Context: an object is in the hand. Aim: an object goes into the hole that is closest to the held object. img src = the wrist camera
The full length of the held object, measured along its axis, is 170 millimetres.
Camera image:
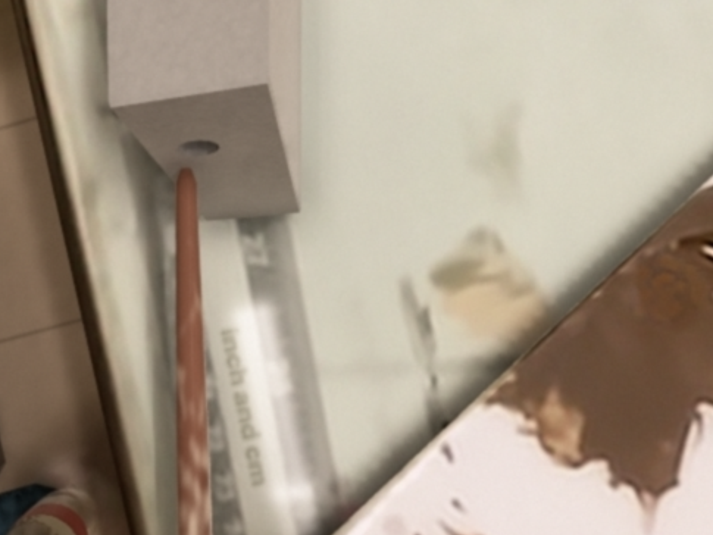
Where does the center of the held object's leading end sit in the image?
[185, 169]
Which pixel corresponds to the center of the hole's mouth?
[197, 148]
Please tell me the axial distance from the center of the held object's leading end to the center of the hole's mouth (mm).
0.2 mm
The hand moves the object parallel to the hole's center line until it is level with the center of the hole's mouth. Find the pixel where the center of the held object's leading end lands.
[185, 167]
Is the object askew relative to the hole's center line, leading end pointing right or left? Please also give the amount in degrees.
Left, 1°
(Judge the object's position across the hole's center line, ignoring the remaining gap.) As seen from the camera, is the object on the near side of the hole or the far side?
far
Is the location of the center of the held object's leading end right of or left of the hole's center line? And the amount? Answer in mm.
Left, 1.7 mm
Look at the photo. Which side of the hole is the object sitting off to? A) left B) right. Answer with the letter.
A
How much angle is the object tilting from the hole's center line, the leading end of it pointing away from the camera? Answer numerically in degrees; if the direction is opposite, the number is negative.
-8
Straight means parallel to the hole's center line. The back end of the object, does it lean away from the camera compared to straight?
Yes
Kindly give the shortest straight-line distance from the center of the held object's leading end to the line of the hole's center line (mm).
7.6 mm
